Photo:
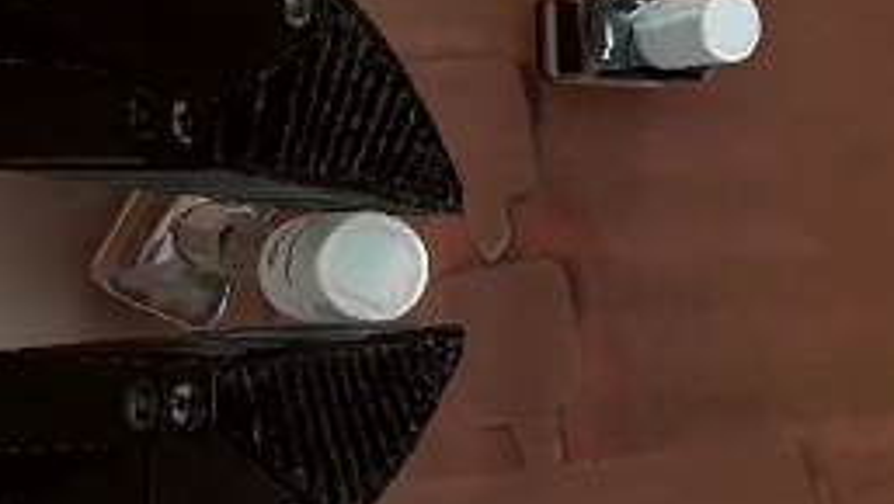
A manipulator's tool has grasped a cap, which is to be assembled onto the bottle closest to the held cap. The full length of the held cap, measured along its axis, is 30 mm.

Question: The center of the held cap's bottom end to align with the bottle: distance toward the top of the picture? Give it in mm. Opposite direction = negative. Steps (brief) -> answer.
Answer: Leading end at [313, 269], bottle at [244, 244]
Gap along the axis ≈ 35.2 mm
Pushed straight on, it lands at [256, 253]
Its miss has a component of 9.8 px toward the bottom of the picture
Scale that way ≈ 5.63 px/mm
Offset = 9.8 / 5.63 = 1.7 mm
Final answer: 1.7

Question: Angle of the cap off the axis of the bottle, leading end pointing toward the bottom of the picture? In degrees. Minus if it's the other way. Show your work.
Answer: Leading end at [313, 269]
30 mm back along its center line: [373, 268]
If it were straight, that would be at [375, 286]
The difference has a component of 18.3 px toward the top of the picture
At about 7.24 px/mm, that's 18.3 / 7.24 = 2.5 mm
Its back end leans asin(2.5 / 30) = 5° that way, so its leading end points toward the bottom of the picture
Final answer: 5
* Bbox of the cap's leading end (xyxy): [257, 217, 366, 321]
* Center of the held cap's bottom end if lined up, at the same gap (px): [300, 258]
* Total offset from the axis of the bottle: 2.6 mm
